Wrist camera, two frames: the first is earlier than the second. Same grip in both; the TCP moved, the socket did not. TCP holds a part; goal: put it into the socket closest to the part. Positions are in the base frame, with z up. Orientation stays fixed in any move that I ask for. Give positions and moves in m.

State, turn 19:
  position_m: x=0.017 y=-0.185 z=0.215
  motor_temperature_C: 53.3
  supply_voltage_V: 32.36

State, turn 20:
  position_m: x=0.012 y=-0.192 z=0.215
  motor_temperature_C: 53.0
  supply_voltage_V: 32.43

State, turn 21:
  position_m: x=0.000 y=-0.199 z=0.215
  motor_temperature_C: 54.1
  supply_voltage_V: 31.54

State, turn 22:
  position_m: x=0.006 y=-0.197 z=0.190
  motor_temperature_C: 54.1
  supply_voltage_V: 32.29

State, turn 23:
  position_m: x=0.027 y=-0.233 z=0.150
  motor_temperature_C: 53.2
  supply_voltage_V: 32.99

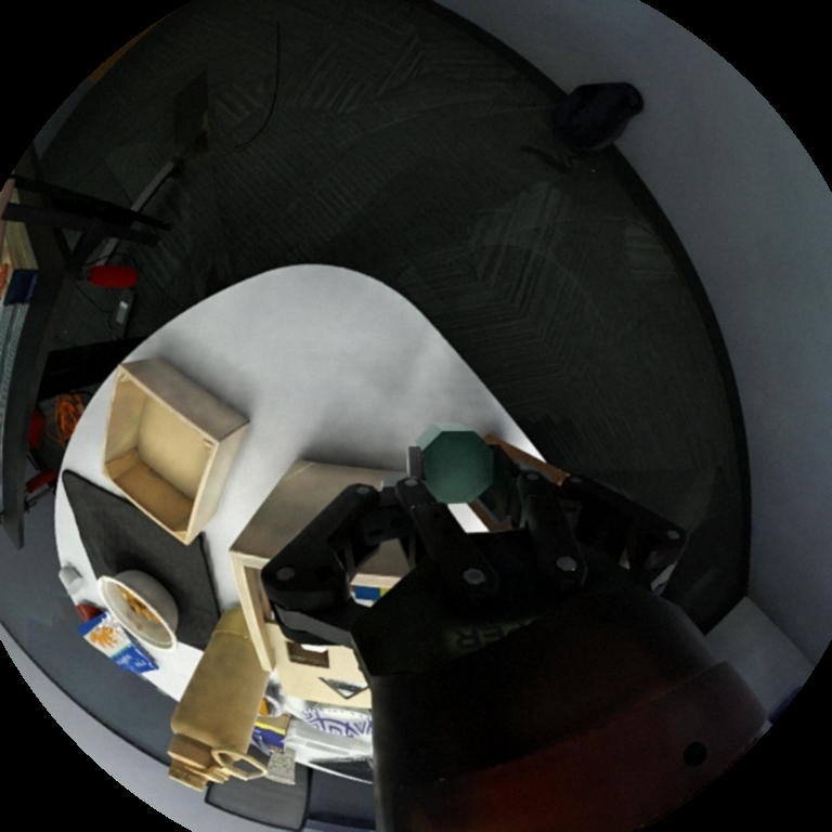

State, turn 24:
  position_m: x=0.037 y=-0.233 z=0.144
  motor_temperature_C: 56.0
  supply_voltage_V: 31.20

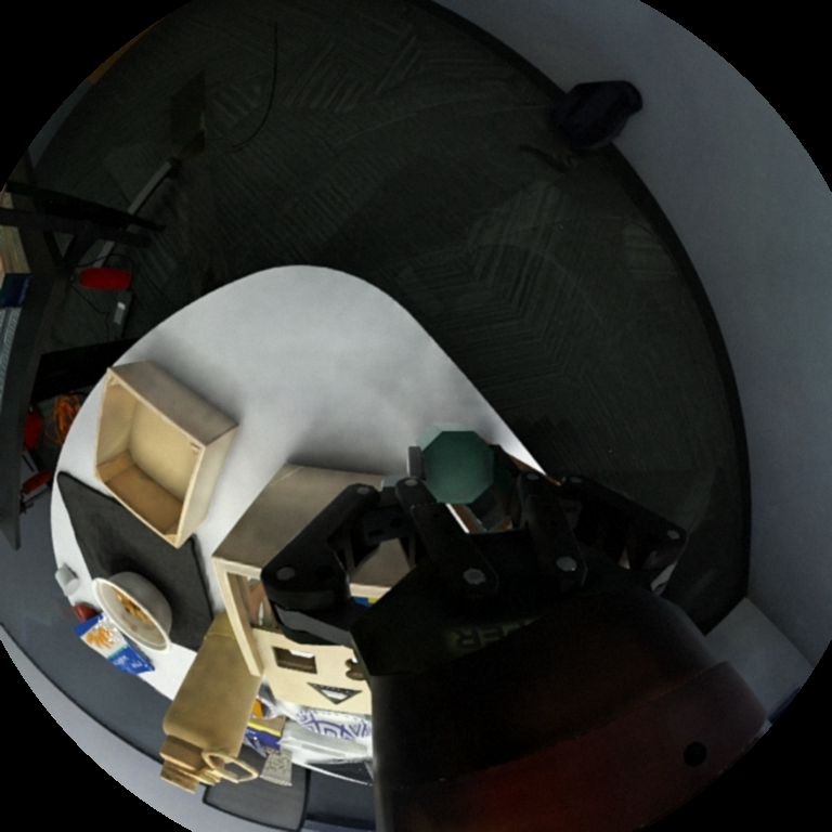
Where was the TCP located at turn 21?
x=0.000 y=-0.199 z=0.215
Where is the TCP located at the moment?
x=0.037 y=-0.233 z=0.144
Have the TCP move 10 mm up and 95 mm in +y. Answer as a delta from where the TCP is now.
x=0.000 y=0.095 z=0.010
